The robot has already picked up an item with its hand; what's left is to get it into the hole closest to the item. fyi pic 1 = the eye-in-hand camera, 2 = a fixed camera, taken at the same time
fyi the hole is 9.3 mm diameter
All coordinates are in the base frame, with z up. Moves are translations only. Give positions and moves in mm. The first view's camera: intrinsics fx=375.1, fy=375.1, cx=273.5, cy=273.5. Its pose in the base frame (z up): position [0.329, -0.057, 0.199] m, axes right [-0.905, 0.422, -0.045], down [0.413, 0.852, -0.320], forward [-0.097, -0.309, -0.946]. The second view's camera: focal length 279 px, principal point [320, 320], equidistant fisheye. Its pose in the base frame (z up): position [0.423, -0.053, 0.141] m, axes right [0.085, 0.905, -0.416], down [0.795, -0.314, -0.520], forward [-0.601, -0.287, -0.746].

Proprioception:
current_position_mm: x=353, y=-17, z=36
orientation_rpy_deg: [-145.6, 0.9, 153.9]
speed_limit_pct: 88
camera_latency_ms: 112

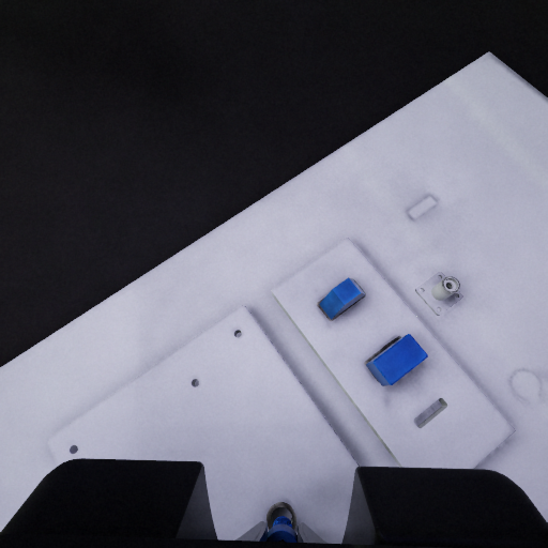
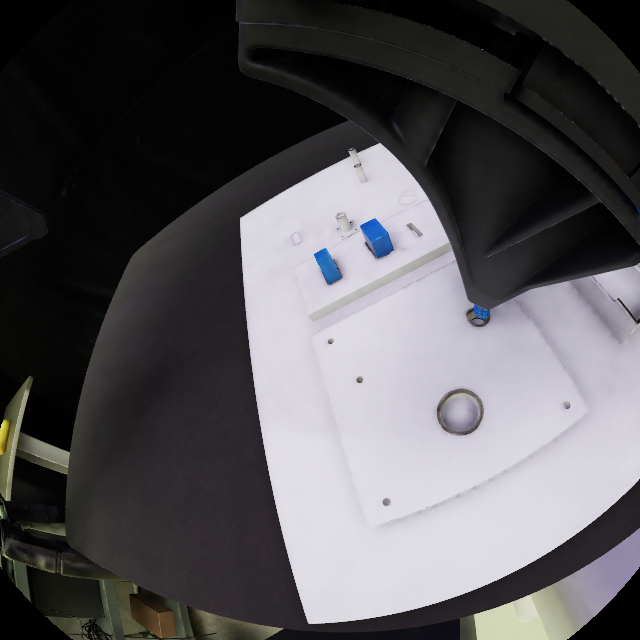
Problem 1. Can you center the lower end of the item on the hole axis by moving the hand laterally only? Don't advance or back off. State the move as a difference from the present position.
x=0, y=-2, z=0
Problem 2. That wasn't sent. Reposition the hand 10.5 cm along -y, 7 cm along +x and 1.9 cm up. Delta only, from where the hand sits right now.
x=70, y=-105, z=19
